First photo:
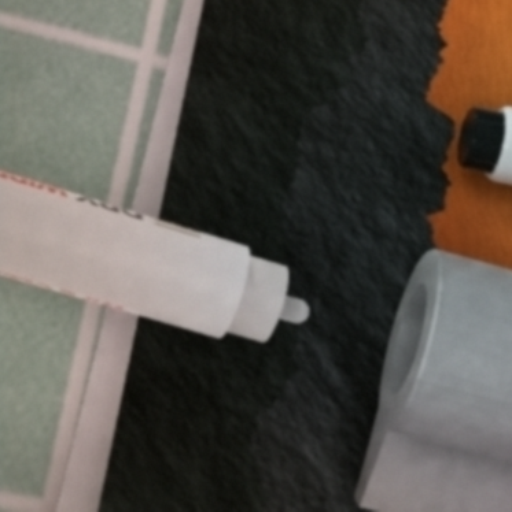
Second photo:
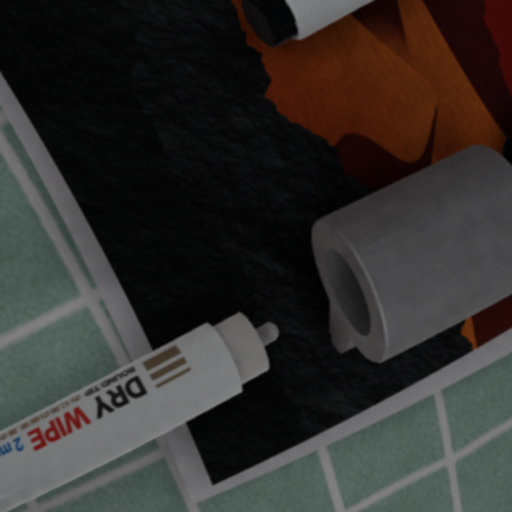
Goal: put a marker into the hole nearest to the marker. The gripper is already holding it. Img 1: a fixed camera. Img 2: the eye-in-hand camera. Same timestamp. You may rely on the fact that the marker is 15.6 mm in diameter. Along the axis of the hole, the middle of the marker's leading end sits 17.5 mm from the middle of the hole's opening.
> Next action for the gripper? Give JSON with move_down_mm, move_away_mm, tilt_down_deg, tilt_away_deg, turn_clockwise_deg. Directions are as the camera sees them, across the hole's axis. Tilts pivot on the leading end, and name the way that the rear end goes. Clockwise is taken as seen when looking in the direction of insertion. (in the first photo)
{"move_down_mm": -0.3, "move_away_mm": 0.2, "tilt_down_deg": 2, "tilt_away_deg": 6, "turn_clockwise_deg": 0}
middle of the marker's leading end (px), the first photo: x=308, y=314
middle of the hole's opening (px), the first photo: x=408, y=338
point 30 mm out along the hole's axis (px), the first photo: x=235, y=293
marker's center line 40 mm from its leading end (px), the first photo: x=73, y=244
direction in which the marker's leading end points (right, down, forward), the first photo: [0.91, 0.30, 0.31]
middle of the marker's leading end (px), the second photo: x=277, y=327
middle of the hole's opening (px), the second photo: x=347, y=292
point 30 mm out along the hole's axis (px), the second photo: x=223, y=351
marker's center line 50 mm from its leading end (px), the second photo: x=65, y=440
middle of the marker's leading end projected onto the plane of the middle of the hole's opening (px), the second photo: x=348, y=293
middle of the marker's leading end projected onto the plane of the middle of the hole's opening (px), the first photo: x=407, y=340
